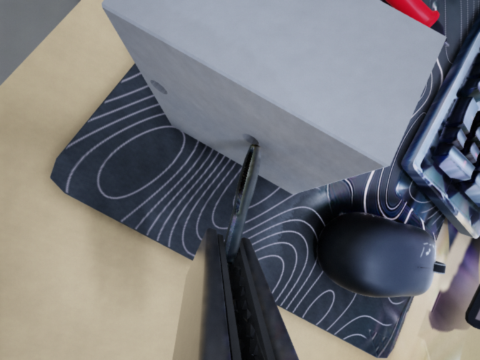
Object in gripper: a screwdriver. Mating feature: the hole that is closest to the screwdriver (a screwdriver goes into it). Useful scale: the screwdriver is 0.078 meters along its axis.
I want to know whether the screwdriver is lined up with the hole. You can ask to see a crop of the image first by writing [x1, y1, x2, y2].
[190, 100, 310, 220]
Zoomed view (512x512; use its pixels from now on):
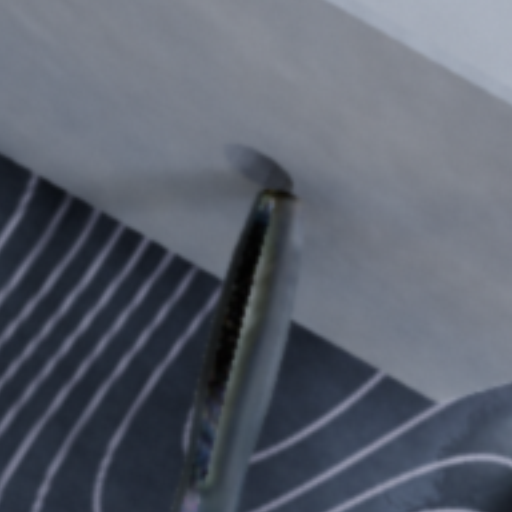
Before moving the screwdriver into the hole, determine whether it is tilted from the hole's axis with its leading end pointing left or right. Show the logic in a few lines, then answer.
Leading end at [281, 200]
20 mm back along its center line: [229, 400]
If it were straight, that would be at [177, 380]
The difference has a component of 54.4 px right
At about 10.91 px/mm, that's 54.4 / 10.91 = 5.0 mm
Its tail end leans asin(5.0 / 20) = 14° that way, so its leading end points left
Final answer: left
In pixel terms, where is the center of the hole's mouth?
[257, 168]
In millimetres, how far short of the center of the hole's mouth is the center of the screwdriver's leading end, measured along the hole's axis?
2.0 mm
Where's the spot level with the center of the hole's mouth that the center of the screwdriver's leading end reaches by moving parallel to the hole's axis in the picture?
[291, 183]
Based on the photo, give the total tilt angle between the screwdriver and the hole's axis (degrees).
15°
